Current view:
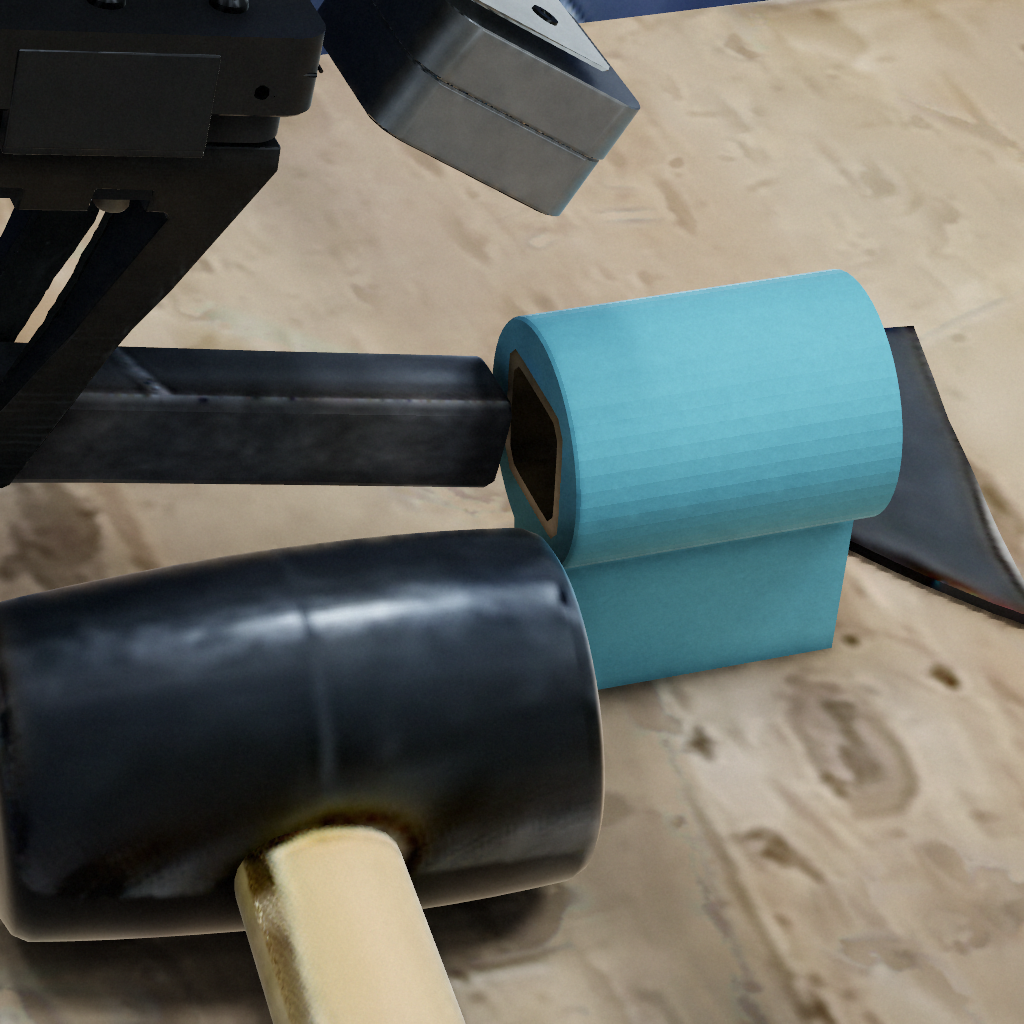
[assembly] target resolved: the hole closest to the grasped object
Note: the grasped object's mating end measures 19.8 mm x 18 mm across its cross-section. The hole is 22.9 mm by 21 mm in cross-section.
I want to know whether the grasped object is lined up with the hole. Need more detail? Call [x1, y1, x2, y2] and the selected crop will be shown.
[130, 120, 750, 740]
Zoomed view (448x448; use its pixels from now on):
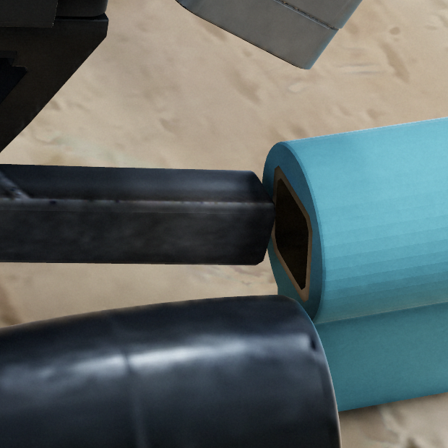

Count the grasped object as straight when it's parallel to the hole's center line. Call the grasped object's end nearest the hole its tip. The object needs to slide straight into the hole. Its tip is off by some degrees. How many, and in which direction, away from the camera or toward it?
7.1 degrees, away from the camera.

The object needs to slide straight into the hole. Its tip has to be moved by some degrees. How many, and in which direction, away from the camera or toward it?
7.1 degrees, toward the camera.

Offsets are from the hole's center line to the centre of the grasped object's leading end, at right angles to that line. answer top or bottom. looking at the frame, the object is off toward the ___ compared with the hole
top

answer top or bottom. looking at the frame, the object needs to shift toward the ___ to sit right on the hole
bottom

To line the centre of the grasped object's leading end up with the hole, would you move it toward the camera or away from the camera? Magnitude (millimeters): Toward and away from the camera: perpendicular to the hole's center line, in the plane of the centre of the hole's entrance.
toward, 12.3 mm

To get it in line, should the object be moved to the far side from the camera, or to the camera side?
To the camera side, 12.3 mm.

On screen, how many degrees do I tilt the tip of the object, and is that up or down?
8.9°, up

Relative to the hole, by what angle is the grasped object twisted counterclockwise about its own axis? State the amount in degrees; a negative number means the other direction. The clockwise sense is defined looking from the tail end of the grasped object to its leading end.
1.5

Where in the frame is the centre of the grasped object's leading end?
x=258, y=218

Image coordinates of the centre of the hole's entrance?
x=291, y=234

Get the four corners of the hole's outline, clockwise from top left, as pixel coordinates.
x=277, y=172, x=309, y=224, x=304, y=296, x=273, y=243

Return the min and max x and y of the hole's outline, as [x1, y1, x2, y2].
[273, 172, 309, 296]

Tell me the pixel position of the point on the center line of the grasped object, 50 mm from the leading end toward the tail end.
x=65, y=215

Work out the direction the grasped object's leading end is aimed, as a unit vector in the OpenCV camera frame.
[0.91, 0.00, 0.40]

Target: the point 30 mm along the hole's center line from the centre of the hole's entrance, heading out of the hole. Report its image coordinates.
x=172, y=253

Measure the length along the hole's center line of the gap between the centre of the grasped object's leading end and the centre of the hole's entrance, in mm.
3.7 mm

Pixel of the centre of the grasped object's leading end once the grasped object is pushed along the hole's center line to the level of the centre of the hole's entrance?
x=273, y=215

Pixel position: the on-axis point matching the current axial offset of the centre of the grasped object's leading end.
x=276, y=236

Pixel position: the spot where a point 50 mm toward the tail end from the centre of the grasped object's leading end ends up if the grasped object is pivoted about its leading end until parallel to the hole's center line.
x=61, y=249
